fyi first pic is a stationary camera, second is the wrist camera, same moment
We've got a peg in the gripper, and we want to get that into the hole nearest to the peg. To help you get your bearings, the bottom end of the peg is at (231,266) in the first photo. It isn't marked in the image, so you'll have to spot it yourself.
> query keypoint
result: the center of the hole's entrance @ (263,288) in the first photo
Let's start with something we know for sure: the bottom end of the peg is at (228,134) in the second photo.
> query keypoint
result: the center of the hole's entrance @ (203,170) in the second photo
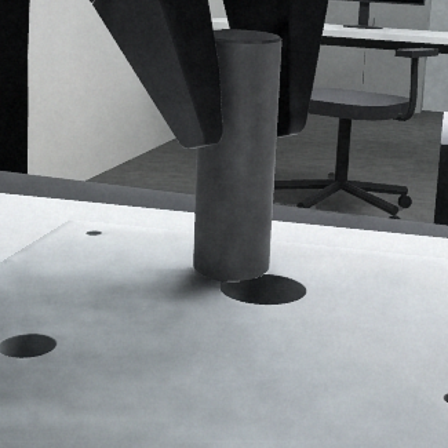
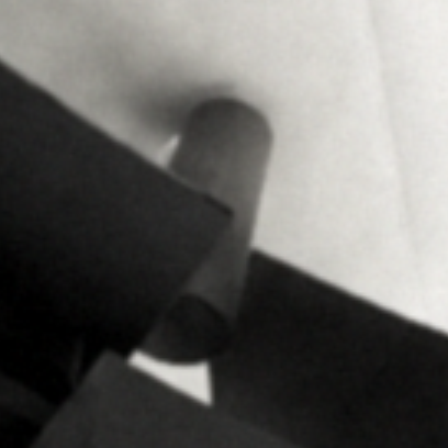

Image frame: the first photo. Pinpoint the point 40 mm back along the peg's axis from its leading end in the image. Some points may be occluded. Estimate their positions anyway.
(239,80)

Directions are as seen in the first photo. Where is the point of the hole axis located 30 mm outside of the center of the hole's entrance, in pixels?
(271,141)

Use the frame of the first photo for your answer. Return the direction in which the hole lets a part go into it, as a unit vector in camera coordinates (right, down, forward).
[-0.06, 0.99, 0.15]

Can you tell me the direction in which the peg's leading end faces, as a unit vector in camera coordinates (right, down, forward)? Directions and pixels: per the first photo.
[-0.06, 0.97, 0.23]

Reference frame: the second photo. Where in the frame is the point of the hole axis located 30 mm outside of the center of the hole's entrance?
(185,276)

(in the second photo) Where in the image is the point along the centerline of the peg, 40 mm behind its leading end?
(183,286)

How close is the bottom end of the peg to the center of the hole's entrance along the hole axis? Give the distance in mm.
1.4 mm

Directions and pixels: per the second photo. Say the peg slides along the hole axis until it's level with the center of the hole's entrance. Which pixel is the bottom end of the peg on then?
(229,130)

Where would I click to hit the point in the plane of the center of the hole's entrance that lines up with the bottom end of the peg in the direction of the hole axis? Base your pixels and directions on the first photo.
(231,273)

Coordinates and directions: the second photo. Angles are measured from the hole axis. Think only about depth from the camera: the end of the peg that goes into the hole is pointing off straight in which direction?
Toward the camera

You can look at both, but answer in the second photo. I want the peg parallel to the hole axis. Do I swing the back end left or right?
Right

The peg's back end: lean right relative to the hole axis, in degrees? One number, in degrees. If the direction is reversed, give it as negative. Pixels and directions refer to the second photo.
-5

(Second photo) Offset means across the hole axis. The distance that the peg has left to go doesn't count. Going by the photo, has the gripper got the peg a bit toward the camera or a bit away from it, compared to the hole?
A bit toward the camera, 10.0 mm.

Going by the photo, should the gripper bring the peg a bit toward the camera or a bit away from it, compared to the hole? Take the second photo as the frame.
A bit away from the camera, 10.0 mm.
